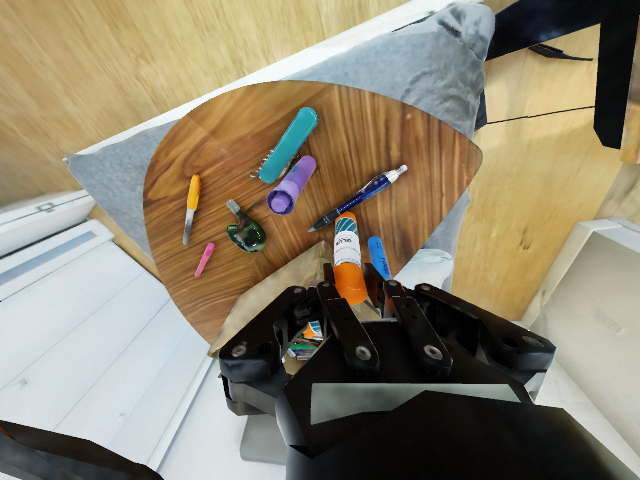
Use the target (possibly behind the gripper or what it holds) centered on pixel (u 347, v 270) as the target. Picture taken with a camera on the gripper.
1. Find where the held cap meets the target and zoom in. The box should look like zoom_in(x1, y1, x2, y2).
zoom_in(290, 230, 390, 330)
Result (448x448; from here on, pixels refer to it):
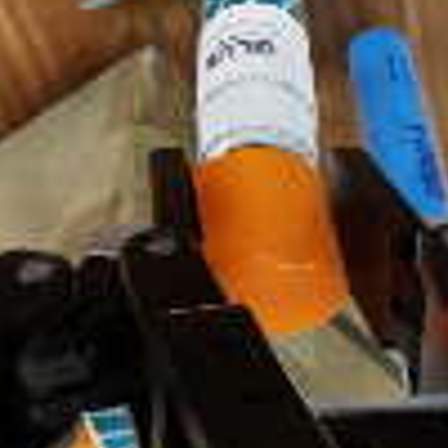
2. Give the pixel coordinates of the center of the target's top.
(259, 181)
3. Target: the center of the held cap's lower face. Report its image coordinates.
(251, 190)
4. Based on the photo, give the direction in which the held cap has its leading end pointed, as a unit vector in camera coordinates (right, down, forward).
[-0.03, -0.68, 0.73]
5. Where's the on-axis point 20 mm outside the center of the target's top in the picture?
(261, 256)
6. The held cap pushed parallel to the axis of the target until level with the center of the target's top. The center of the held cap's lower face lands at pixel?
(250, 175)
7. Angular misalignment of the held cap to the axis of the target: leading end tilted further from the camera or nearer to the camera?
Nearer
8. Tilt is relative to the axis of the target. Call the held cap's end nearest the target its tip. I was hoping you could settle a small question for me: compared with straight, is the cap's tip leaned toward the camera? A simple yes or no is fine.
Yes
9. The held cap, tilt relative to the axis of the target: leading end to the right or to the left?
Left
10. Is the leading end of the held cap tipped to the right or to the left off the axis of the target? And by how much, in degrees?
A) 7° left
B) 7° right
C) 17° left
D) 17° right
A
